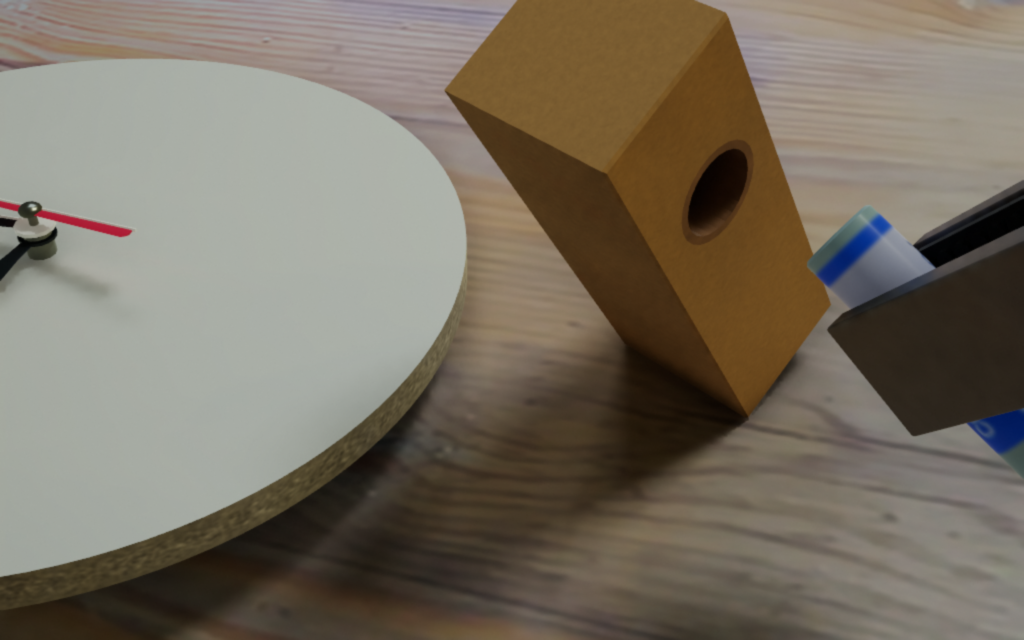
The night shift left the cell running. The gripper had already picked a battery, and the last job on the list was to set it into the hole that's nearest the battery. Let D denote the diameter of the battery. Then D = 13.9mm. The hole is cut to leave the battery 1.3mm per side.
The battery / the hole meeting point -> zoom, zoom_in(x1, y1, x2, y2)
zoom_in(630, 10, 950, 330)
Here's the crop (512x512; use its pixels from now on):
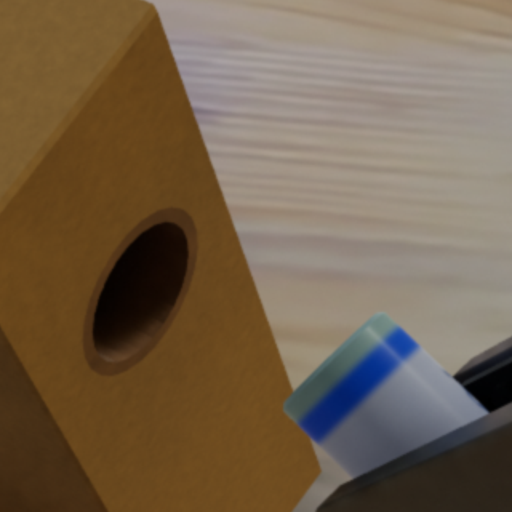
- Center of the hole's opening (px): (141, 293)
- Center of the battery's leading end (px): (329, 358)
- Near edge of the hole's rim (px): (107, 276)
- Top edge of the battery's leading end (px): (381, 308)
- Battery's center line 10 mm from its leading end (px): (402, 428)
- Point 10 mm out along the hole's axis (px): (216, 330)
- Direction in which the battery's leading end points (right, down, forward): [-0.68, -0.71, 0.16]
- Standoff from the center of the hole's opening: 23.9 mm
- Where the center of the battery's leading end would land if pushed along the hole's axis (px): (142, 267)
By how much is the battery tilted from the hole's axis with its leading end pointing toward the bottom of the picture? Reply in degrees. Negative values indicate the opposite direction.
-18
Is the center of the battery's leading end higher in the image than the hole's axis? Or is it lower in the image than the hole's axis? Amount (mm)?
Higher, 2.5 mm
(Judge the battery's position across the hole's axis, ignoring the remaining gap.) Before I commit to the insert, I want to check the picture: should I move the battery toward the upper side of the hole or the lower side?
Move it toward the lower side in the picture.
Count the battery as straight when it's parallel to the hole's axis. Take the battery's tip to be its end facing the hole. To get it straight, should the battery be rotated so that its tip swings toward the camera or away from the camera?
Away from the camera
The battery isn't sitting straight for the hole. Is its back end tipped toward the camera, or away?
Away
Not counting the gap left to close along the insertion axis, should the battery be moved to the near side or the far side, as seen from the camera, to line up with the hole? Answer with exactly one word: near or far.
far
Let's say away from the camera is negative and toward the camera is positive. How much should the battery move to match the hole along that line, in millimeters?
-2.5 mm
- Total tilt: 27°
